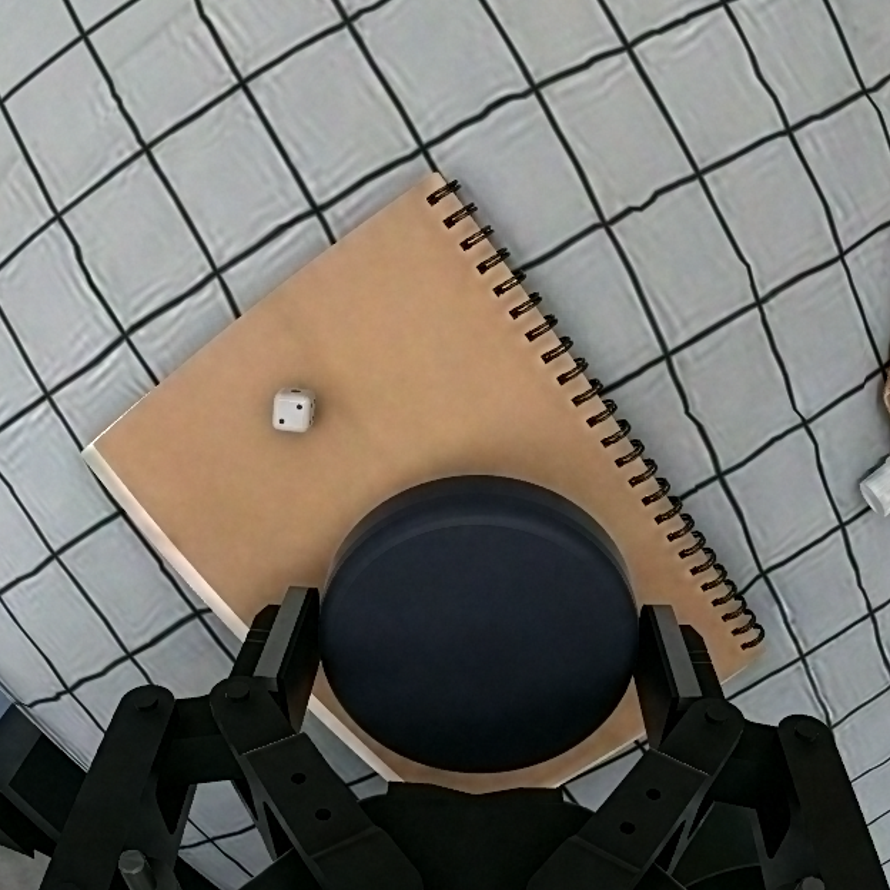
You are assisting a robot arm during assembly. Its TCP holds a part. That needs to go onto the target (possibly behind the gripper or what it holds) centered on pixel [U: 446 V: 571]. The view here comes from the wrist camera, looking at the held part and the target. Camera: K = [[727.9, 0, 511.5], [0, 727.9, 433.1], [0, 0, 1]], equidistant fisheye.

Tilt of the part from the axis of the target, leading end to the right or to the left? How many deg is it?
4 deg right
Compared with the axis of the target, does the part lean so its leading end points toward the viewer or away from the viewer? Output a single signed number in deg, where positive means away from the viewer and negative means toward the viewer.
0
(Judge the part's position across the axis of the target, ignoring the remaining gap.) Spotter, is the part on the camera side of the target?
Yes
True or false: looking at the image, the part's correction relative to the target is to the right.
False
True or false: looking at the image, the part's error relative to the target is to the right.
True
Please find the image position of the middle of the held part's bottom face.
(478, 623)
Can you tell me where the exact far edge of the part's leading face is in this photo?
(486, 743)
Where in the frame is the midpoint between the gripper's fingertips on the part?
(479, 617)
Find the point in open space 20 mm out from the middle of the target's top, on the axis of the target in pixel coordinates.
(447, 600)
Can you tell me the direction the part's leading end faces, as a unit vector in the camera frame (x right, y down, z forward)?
[-0.03, -0.27, 0.96]
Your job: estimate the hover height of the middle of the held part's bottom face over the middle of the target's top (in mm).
52.8
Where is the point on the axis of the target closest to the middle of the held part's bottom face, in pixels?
(449, 660)
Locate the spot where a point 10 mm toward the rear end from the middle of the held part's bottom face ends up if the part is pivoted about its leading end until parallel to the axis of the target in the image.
(481, 644)
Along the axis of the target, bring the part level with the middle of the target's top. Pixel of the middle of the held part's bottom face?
(469, 540)
